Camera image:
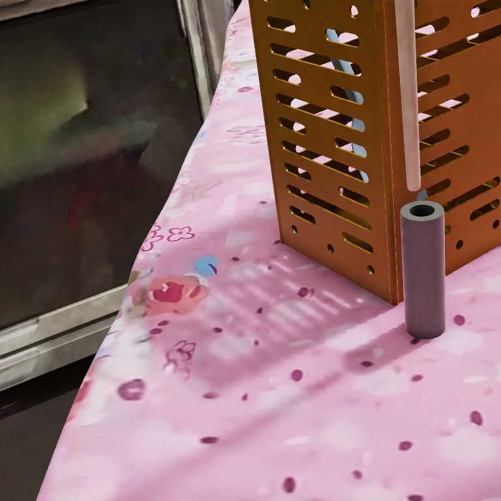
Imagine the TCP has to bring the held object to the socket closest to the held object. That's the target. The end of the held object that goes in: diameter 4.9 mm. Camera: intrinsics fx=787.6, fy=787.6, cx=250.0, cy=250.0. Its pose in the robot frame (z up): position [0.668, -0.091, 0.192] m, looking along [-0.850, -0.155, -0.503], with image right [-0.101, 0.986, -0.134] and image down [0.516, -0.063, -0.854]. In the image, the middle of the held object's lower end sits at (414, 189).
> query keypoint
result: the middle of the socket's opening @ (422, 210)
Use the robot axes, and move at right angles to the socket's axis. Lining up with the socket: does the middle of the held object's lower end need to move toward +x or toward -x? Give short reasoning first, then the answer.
Move to the right ≈ 2.4 mm, along [0.06, 1.00, 0.00]
Move away from the viewer ≈ 2.6 mm, along [-1.00, 0.06, 0.00]
x: 2.4 × 0.06 + 2.6 × -1.0 = -2.5 mm
Answer: -x

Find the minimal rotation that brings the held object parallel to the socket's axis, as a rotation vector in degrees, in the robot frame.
[-1, -4, 0]

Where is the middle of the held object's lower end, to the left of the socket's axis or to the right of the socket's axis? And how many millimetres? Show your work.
Leading end at (414, 189), socket at (422, 210)
Gap along the axis ≈ 9.8 mm
Pushed straight in, it lands at (414, 214)
Its miss has a component of 7.2 px to the left
Scale that way ≈ 2.95 px/mm
Offset = 7.2 / 2.95 = 2.4 mm
Answer: 2.4 mm left

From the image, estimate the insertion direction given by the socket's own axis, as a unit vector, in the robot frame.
[0.00, 0.00, -1.00]

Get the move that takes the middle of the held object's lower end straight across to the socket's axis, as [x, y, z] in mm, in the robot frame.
[-2.4, 2.6, 0.0]

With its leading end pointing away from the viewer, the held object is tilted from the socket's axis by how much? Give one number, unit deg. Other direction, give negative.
4

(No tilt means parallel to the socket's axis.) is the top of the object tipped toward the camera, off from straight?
yes

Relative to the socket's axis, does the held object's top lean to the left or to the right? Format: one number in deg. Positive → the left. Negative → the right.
1

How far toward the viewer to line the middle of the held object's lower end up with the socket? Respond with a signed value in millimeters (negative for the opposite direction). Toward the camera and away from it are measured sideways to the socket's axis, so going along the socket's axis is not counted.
-2.6

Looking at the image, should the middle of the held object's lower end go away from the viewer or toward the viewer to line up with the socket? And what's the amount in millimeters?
2.6 mm away

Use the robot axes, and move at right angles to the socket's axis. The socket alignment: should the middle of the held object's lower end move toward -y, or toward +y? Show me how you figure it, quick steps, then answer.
Move to the right ≈ 2.4 mm, along [0.06, 1.00, 0.00]
Move away from the viewer ≈ 2.6 mm, along [-1.00, 0.06, 0.00]
y: 2.4 × 1.0 + 2.6 × 0.06 = 2.6 mm
Answer: +y

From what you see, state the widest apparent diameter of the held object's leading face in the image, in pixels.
13

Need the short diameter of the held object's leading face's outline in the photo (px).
7

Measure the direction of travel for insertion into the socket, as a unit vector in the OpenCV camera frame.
[0.13, 0.85, 0.50]

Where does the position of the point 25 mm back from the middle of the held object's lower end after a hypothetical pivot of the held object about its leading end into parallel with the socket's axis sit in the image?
(411, 120)

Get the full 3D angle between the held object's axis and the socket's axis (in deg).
4
